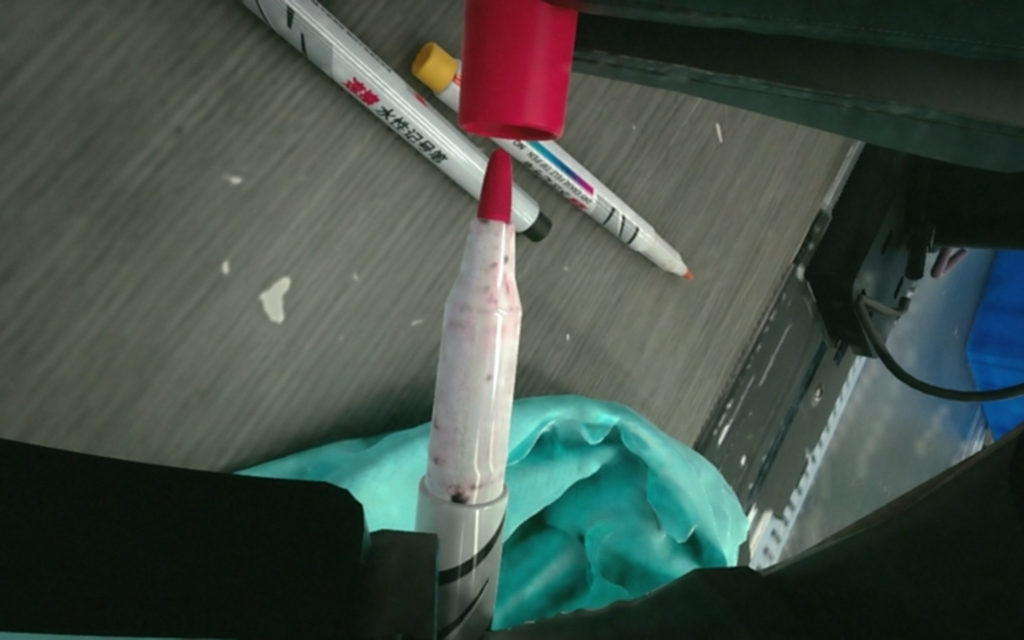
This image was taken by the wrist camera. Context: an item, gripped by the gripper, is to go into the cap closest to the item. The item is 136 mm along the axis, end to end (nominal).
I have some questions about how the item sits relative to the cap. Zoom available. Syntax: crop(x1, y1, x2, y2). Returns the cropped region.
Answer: crop(260, 30, 680, 450)
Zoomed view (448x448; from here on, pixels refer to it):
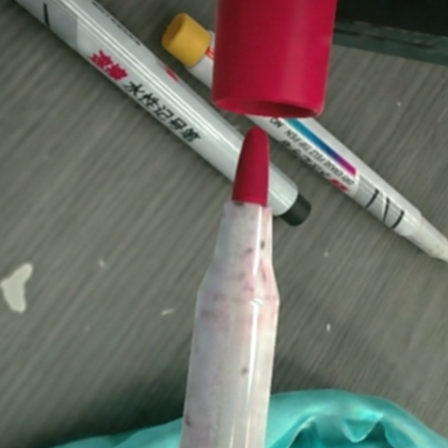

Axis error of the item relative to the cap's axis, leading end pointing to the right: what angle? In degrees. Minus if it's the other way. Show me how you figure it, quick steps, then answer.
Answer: Leading end at (257,127)
20 mm back along its center line: (234,334)
If it were straight, that would be at (238,334)
The difference has a component of 4.3 px to the left
At about 10.08 px/mm, that's 4.3 / 10.08 = 0.4 mm
Its back end leans asin(0.4 / 20) = 1° that way, so its leading end points to the right
Answer: 1
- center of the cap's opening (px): (266,109)
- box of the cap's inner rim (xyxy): [219, 100, 313, 117]
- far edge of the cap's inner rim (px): (265,116)
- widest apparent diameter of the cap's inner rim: 95 px
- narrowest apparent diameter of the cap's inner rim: 15 px
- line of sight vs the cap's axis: 81 degrees
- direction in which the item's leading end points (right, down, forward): [0.12, -0.98, -0.17]
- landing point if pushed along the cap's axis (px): (259,105)
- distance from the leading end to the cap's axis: 2.0 mm
